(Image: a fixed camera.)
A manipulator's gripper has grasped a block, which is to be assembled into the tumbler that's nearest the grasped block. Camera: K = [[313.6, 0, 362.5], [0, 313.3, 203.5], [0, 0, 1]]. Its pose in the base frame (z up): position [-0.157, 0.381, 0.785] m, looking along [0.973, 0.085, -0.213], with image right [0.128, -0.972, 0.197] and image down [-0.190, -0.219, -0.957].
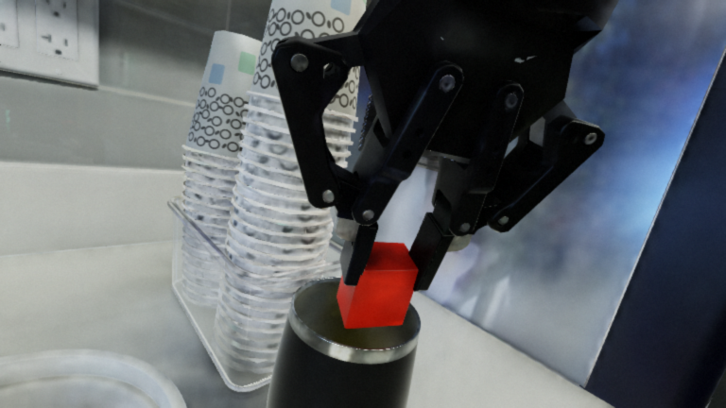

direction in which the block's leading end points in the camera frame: [-0.21, 0.94, 0.26]
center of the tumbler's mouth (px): (356, 307)
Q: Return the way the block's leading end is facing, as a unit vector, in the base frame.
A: [0.05, 0.02, -1.00]
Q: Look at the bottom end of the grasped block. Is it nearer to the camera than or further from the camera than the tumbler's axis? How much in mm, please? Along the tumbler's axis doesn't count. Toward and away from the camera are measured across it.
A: nearer, 9.2 mm
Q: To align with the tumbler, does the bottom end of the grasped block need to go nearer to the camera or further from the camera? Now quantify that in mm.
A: further, 9.2 mm
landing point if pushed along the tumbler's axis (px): (366, 318)
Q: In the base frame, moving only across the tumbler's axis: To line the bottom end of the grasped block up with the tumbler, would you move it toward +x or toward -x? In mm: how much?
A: +x, 9.1 mm
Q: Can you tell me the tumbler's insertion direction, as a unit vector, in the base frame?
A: [0.00, 0.00, -1.00]
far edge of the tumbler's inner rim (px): (363, 280)
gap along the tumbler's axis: 4.7 mm
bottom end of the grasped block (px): (368, 311)
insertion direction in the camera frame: [-0.20, 0.96, 0.21]
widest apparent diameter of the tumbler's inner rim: 126 px
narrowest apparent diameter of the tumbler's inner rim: 68 px
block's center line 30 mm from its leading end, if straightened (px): (378, 263)
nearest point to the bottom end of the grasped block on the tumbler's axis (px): (358, 300)
